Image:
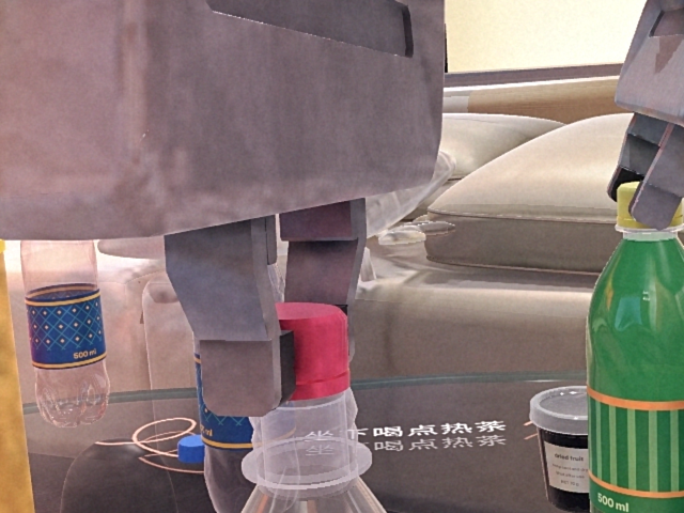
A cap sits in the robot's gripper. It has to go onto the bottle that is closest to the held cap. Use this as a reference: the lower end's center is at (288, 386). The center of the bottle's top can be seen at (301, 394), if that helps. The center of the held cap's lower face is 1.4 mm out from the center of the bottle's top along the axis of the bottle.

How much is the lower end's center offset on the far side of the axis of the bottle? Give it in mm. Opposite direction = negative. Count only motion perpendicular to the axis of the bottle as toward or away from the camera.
3.1
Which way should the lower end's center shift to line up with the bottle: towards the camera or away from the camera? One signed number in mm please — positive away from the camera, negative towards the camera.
-3.1
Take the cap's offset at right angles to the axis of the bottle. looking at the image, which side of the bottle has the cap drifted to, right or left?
left
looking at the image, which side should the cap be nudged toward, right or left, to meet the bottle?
right
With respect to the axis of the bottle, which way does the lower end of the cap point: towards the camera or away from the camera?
Towards
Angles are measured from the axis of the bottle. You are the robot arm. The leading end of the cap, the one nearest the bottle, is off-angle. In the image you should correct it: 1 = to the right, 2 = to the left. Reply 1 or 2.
1
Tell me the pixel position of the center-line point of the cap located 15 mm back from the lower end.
(287, 327)
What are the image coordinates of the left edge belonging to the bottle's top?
(250, 398)
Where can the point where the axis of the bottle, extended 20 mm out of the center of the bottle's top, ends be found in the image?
(296, 316)
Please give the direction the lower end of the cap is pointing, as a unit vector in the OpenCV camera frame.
[0.02, 0.99, 0.11]
